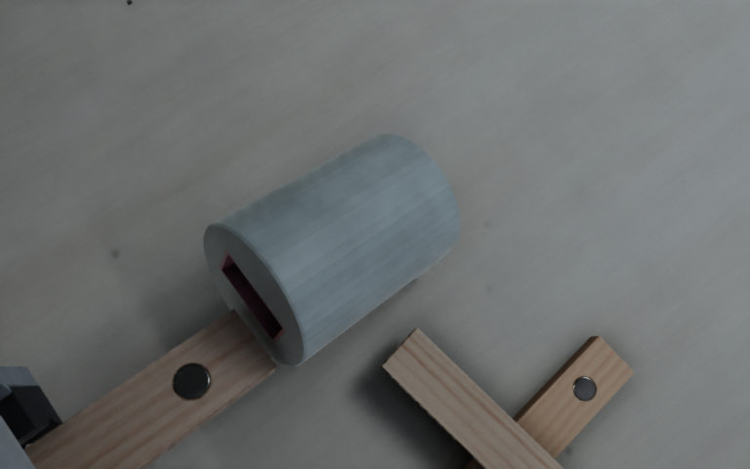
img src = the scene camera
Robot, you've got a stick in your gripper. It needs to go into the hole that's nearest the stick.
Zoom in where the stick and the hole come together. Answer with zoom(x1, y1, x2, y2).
zoom(0, 69, 400, 469)
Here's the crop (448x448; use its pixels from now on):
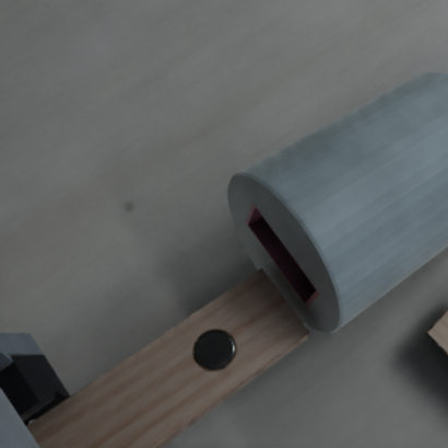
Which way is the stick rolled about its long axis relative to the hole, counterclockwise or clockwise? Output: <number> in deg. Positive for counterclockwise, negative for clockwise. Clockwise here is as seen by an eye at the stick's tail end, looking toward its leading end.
5
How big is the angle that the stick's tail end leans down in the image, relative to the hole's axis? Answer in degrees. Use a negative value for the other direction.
1
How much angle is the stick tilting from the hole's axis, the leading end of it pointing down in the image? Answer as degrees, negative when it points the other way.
-1
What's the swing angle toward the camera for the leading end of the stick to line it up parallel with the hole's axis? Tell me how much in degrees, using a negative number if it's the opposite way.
-7
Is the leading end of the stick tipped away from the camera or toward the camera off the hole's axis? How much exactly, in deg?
7 degrees toward
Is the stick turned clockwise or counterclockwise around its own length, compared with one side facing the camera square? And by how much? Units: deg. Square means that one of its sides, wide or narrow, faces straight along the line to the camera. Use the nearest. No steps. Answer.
10 degrees counterclockwise
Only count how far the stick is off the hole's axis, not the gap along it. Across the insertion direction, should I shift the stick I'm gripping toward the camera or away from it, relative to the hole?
I should shift it toward the camera.
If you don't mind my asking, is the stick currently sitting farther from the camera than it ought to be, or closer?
farther
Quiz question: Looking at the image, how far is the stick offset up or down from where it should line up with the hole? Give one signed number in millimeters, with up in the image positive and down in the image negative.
-8.9 mm
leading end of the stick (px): (285, 303)
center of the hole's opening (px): (280, 256)
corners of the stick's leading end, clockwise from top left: (261, 267), (310, 332), (307, 338), (261, 276)
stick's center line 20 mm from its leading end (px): (204, 361)
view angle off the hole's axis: 71 degrees
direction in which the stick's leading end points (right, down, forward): [0.75, -0.52, 0.42]
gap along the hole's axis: 2.0 mm
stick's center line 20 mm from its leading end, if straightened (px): (204, 359)
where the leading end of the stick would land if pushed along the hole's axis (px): (292, 298)
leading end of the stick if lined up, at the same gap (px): (272, 261)
